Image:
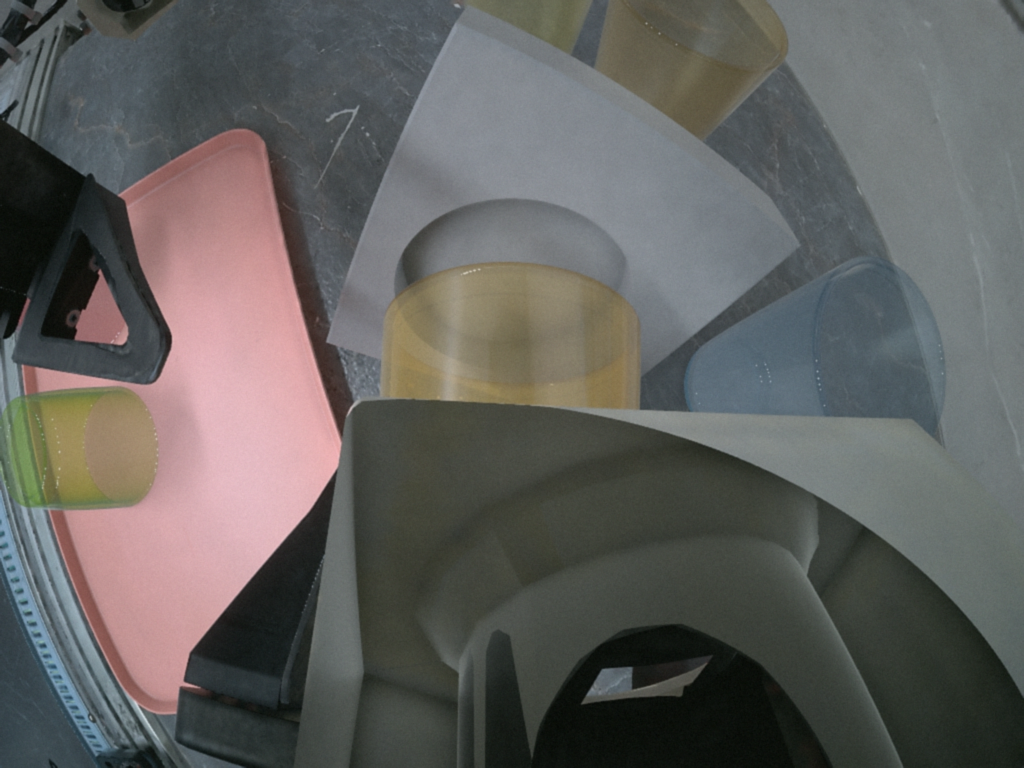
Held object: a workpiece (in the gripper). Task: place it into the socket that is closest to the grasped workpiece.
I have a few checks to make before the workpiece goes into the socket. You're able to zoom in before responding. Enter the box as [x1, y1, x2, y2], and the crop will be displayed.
[330, 100, 750, 520]
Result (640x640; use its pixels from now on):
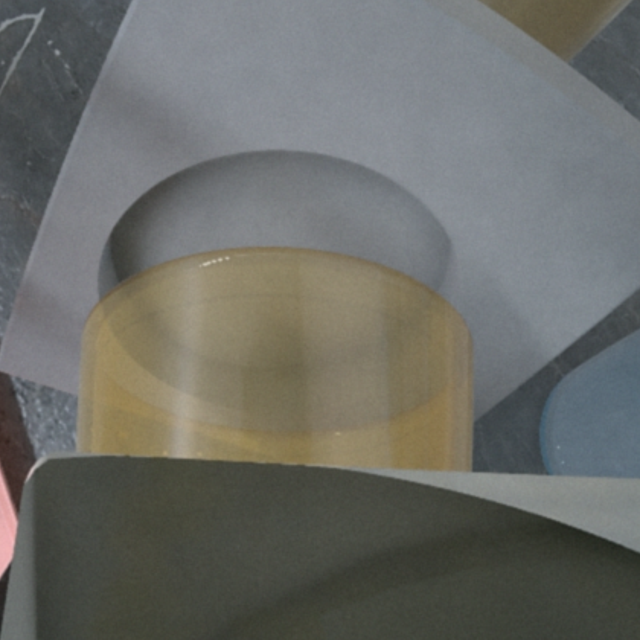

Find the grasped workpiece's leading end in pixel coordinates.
(277, 360)

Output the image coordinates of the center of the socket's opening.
(279, 304)

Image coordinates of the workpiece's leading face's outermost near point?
(278, 241)

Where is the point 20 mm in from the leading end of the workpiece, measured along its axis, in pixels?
(274, 446)

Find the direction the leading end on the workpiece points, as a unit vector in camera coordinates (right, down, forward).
[0.03, -0.93, 0.38]

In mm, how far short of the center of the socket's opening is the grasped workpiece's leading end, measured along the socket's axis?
17.8 mm

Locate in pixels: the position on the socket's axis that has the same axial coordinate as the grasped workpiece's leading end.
(278, 362)

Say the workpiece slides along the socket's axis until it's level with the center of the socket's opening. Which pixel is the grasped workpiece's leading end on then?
(278, 303)

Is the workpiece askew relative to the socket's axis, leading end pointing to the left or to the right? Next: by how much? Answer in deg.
0 deg

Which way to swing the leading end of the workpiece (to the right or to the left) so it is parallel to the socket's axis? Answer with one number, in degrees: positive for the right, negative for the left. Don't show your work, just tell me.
0

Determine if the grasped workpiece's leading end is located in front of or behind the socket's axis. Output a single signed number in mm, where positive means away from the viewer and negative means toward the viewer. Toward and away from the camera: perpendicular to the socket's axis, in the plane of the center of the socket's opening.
-0.4

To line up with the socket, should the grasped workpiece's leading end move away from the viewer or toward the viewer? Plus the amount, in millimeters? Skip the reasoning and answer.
Away, 0.4 mm

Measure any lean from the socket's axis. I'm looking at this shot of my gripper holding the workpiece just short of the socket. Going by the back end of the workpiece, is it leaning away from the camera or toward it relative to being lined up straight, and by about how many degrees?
Away from the camera, 13°

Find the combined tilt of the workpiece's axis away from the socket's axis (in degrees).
13 deg
